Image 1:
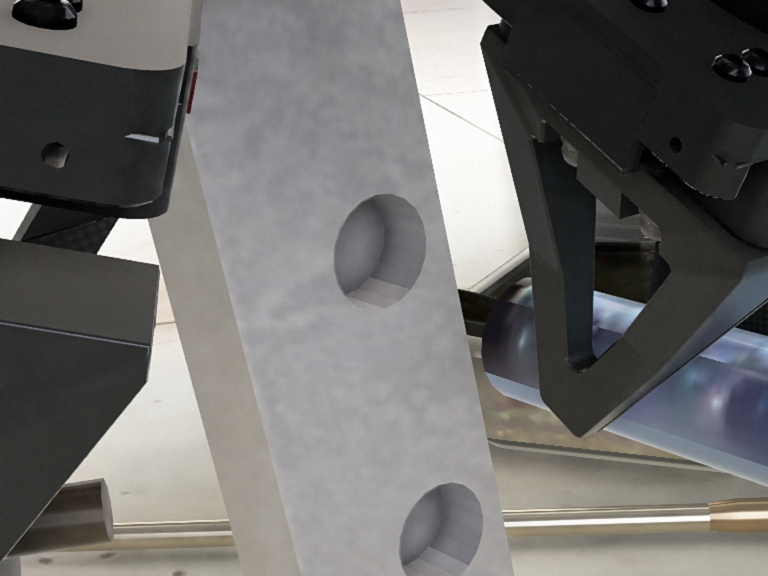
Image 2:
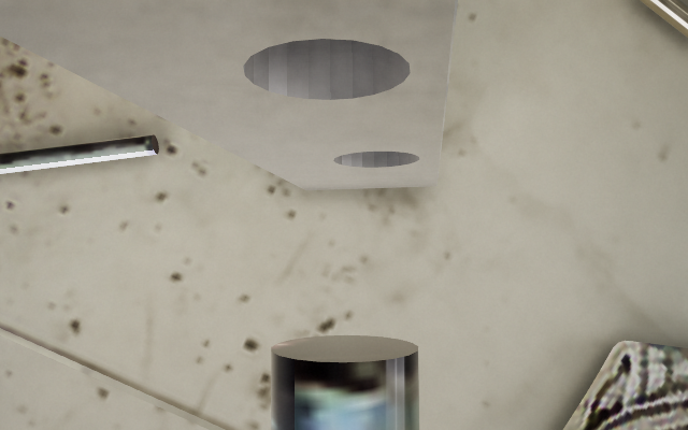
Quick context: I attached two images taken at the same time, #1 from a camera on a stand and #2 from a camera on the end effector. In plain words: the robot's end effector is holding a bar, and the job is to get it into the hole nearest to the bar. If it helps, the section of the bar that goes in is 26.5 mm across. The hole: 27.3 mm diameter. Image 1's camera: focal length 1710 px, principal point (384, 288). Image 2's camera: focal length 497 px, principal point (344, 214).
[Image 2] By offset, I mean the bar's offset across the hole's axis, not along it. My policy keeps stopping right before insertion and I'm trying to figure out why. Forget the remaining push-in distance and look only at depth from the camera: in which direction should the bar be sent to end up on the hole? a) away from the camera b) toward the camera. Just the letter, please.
b

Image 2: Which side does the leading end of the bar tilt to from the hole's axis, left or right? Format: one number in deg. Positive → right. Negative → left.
0.2
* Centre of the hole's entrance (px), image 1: (380, 252)
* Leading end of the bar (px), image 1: (528, 337)
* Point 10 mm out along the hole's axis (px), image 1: (407, 259)
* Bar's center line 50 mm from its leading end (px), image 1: (704, 391)
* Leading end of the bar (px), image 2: (344, 346)
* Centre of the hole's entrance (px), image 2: (327, 74)
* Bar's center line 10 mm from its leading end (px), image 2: (345, 403)
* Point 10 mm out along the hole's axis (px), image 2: (327, 133)
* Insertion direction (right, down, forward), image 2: [-0.01, -1.00, 0.08]
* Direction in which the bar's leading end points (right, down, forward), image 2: [-0.01, -1.00, 0.08]
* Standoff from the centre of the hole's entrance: 46.8 mm
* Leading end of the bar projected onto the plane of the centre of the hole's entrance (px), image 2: (342, 95)
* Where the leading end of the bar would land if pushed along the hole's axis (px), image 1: (392, 295)

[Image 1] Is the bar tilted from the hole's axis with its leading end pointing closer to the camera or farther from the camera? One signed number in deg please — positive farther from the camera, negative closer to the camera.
0.3

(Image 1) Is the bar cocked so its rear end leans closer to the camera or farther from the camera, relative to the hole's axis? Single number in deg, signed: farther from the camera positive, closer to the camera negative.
-0.3
